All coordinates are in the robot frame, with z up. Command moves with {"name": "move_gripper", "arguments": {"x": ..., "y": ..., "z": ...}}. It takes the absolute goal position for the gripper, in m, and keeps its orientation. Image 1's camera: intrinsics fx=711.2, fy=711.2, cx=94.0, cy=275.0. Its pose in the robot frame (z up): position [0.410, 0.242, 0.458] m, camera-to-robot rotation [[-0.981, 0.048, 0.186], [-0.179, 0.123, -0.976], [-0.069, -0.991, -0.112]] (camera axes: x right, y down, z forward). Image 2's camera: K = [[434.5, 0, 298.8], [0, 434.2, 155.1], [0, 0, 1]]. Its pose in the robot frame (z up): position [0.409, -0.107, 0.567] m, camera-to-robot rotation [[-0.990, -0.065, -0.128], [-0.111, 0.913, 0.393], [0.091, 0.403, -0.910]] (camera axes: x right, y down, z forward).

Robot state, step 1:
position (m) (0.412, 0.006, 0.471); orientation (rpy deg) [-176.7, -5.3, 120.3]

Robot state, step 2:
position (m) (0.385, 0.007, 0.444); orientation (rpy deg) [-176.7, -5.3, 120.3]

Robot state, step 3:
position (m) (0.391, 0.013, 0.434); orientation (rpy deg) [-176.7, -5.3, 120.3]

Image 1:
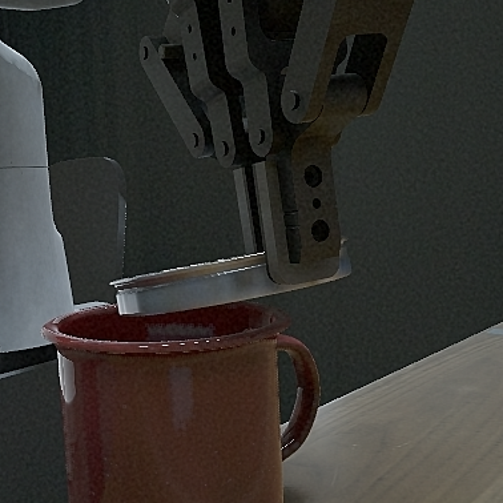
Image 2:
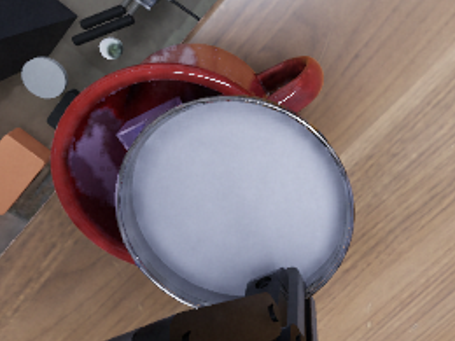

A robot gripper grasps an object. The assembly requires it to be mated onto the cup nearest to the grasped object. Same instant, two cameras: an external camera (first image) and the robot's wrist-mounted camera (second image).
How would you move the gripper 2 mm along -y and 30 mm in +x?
{"name": "move_gripper", "arguments": {"x": 0.421, "y": 0.011, "z": 0.434}}
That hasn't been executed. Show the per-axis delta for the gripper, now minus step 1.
(-0.021, 0.007, -0.037)
